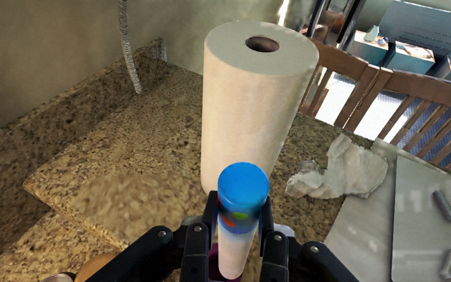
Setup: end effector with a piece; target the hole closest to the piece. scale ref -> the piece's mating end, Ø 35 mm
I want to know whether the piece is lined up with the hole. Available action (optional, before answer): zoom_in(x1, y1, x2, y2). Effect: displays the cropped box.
zoom_in(200, 182, 300, 282)
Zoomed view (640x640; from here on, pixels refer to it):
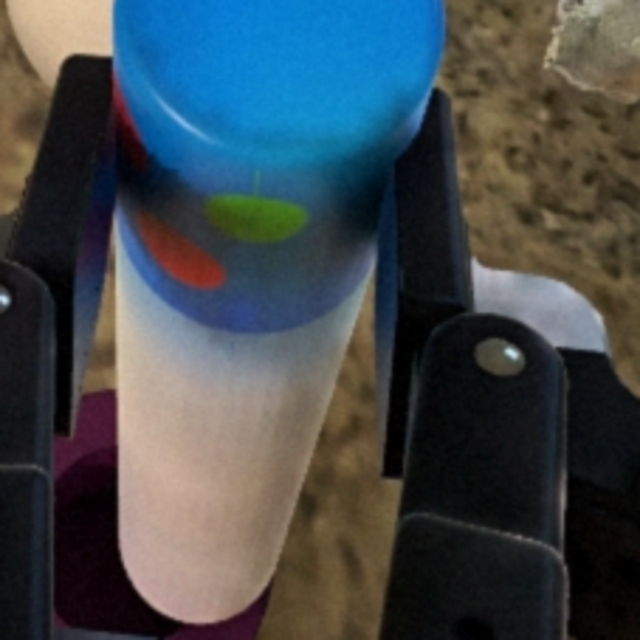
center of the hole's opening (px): (127, 541)
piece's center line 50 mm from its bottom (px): (205, 468)
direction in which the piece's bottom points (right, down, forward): [0.00, 0.65, 0.76]
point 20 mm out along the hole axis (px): (135, 515)
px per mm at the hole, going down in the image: 5.1
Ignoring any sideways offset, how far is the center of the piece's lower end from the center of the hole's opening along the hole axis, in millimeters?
Unclear from nearly end-on: about 0 to 28 mm. A side view would settle it.
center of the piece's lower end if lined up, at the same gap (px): (130, 531)
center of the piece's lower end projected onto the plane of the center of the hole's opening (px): (195, 543)
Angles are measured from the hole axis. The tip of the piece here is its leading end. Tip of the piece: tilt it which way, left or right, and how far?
6° to the left
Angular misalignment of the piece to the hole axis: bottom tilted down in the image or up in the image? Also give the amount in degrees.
up, 2 degrees
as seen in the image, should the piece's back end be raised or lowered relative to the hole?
it should be raised.
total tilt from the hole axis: 6 degrees
